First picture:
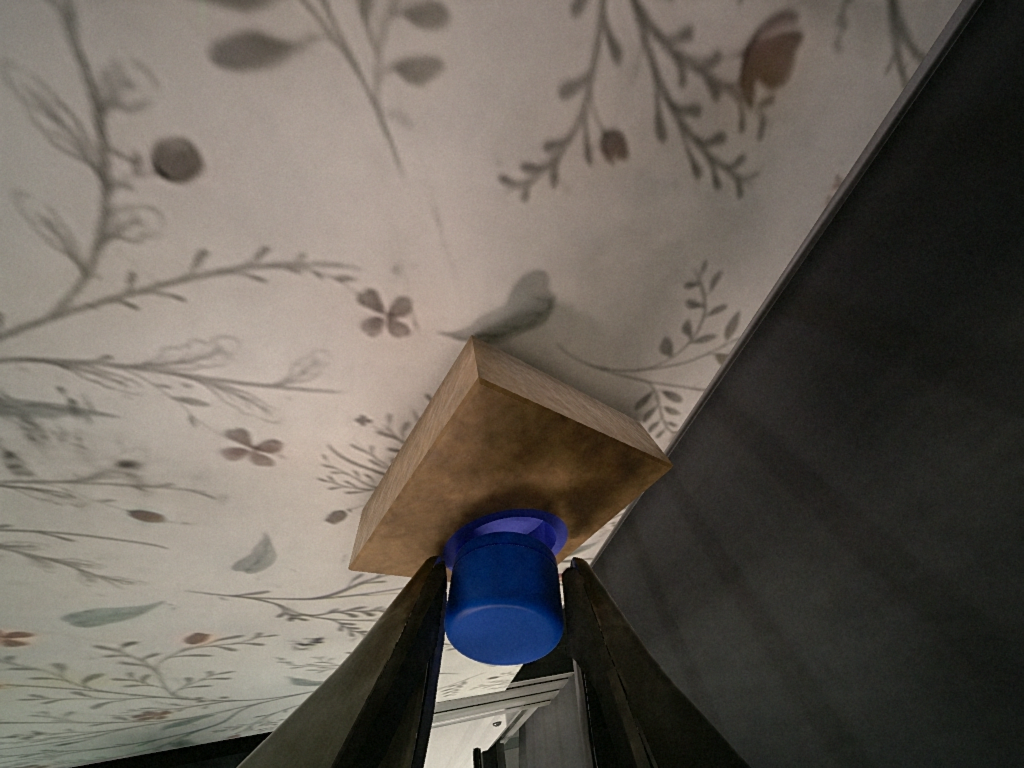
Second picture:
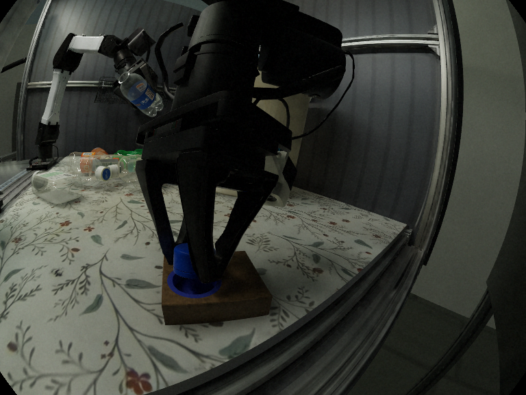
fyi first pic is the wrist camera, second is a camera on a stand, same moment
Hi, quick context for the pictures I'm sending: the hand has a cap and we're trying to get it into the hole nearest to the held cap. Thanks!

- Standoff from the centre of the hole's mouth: 6.4 mm
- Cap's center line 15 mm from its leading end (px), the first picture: (504, 625)
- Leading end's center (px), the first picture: (505, 567)
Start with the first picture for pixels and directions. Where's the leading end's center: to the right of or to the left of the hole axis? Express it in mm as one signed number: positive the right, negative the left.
-1.4
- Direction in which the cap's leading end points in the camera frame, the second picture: [-0.08, 1.00, 0.01]
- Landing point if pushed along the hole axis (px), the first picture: (502, 546)
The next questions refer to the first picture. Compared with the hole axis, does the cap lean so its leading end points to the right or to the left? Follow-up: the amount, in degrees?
Right, 10°
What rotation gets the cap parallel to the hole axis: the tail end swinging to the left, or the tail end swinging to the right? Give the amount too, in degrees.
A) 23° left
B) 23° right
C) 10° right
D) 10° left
C
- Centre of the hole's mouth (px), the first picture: (507, 547)
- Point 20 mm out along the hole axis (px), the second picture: (194, 256)
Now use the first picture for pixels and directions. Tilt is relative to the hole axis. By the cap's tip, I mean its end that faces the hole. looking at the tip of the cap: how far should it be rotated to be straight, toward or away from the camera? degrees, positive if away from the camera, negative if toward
-11°
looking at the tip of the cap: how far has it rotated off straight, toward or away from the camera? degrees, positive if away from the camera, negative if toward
+11°
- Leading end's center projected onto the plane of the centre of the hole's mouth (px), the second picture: (194, 278)
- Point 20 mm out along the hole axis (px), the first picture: (519, 623)
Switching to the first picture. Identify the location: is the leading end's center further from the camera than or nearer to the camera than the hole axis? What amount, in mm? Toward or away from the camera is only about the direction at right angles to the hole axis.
Nearer, 1.7 mm
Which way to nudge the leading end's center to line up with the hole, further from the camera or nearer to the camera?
Further
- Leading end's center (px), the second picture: (194, 271)
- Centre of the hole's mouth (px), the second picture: (194, 280)
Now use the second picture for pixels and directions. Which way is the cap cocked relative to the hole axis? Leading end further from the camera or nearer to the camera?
Nearer
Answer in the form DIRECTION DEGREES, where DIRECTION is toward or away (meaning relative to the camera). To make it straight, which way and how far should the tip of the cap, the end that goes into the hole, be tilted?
away 14
